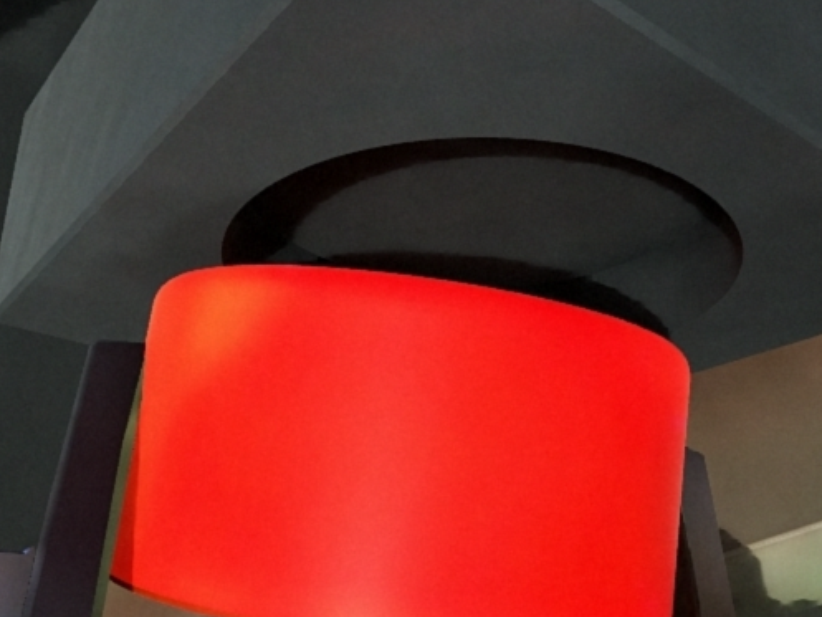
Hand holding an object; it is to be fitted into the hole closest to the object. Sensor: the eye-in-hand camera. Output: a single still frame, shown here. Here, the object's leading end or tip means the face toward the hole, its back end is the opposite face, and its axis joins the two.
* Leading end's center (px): [424, 324]
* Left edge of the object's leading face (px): [174, 291]
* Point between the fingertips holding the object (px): [401, 391]
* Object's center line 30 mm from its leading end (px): [392, 554]
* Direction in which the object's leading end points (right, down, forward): [0.14, -0.99, 0.08]
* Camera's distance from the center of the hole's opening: 13.4 cm
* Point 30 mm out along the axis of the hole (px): [475, 493]
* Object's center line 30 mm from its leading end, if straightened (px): [418, 554]
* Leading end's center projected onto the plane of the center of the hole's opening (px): [426, 263]
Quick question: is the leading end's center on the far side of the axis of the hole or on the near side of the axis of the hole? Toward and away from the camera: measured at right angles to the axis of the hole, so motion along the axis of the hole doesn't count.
Near side
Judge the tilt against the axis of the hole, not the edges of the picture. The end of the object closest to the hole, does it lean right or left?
It leans right.
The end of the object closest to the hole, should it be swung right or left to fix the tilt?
It should be swung left.
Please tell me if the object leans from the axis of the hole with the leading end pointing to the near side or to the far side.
Near side
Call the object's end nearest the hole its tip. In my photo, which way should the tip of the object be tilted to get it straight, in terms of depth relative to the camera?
Away from the camera
